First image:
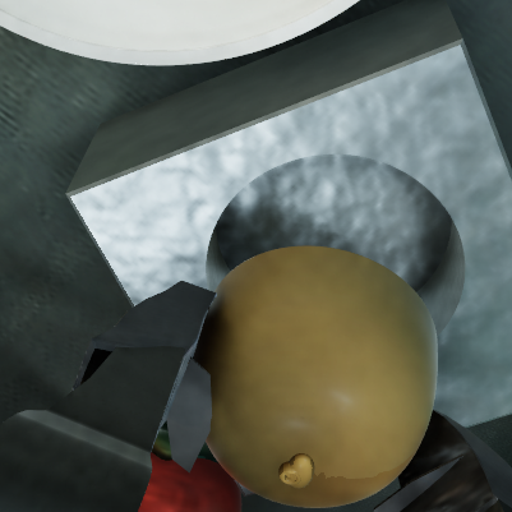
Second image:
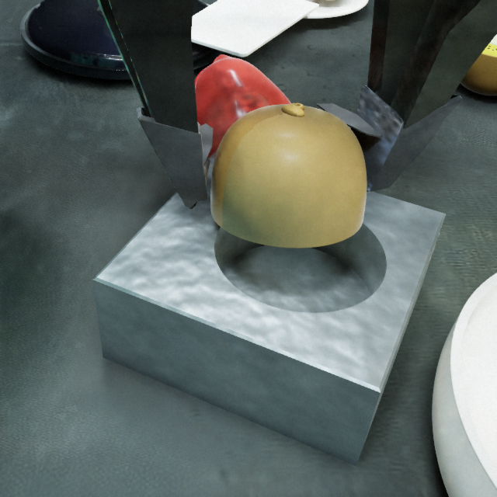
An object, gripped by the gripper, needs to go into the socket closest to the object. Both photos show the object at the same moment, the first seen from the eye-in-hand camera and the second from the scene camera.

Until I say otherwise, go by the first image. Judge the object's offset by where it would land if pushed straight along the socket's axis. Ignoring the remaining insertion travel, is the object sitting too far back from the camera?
Yes.
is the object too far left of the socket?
yes
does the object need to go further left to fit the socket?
no
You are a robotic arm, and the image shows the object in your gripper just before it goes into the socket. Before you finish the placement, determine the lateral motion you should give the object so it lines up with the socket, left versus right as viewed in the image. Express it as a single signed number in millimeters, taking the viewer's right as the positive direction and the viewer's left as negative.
+3.2 mm
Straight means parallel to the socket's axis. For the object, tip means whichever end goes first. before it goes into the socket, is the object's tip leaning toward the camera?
yes
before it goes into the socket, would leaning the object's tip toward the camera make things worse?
yes
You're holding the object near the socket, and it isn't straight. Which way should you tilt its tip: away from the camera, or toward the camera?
away
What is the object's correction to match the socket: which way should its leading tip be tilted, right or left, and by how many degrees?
Left, 6 degrees
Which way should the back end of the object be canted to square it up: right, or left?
It should be canted right.
